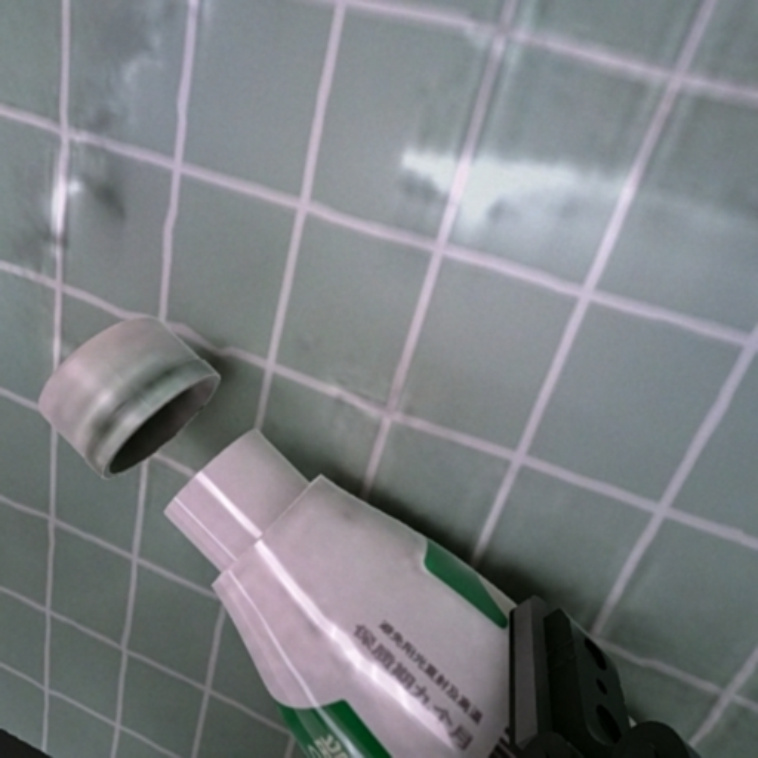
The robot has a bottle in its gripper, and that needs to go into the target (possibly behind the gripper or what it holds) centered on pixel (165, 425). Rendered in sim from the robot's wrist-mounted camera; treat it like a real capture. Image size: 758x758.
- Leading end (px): (212, 470)
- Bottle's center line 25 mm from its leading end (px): (281, 539)
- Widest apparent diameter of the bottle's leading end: 125 px
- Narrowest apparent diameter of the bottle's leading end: 14 px
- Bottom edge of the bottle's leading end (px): (164, 513)
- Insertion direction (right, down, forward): [-0.72, -0.70, 0.00]
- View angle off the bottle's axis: 83°
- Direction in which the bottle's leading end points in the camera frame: [-0.71, -0.71, 0.02]
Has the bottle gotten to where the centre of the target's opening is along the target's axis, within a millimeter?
No
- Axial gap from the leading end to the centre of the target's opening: 17.0 mm
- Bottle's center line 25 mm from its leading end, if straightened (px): (282, 538)
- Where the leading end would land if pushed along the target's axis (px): (165, 423)
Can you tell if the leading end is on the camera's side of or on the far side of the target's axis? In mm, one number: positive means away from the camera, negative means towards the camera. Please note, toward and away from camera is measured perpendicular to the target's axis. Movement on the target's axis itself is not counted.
-2.0
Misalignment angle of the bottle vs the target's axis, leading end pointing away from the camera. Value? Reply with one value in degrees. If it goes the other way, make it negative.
1
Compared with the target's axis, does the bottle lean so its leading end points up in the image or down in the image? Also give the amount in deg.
1° up
